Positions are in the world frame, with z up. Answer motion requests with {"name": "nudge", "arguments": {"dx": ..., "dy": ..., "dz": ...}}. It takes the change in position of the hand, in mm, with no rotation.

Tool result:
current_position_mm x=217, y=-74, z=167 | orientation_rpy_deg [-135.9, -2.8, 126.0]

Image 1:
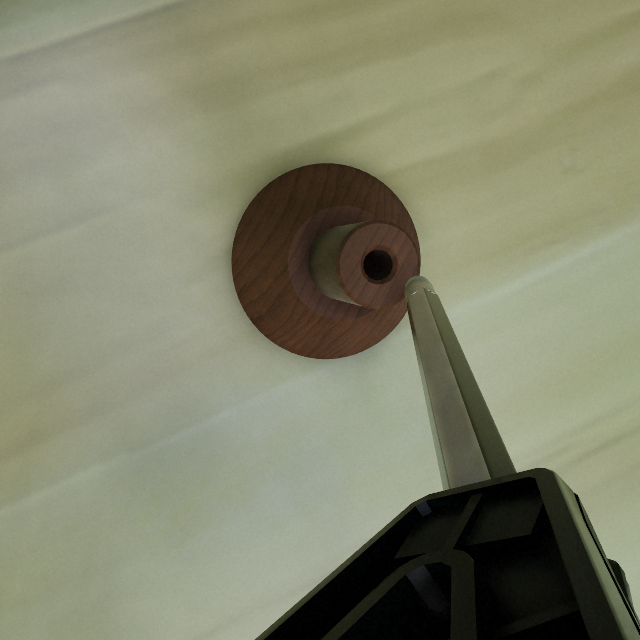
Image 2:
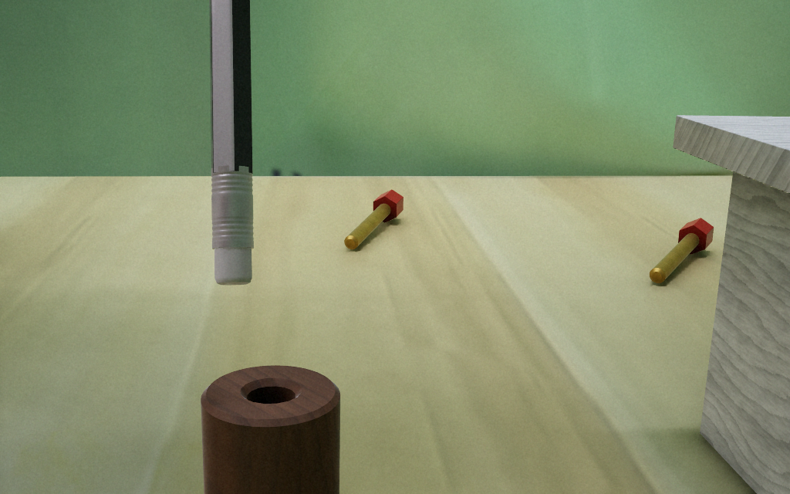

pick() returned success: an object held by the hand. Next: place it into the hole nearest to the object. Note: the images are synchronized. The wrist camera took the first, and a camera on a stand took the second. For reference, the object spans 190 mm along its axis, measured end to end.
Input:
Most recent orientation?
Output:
[-135.9, -2.8, 126.0]
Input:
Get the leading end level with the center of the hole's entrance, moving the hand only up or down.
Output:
{"name": "nudge", "arguments": {"dx": 0, "dy": 0, "dz": -21}}
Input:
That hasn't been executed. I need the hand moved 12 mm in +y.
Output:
{"name": "nudge", "arguments": {"dx": 0, "dy": 12, "dz": 0}}
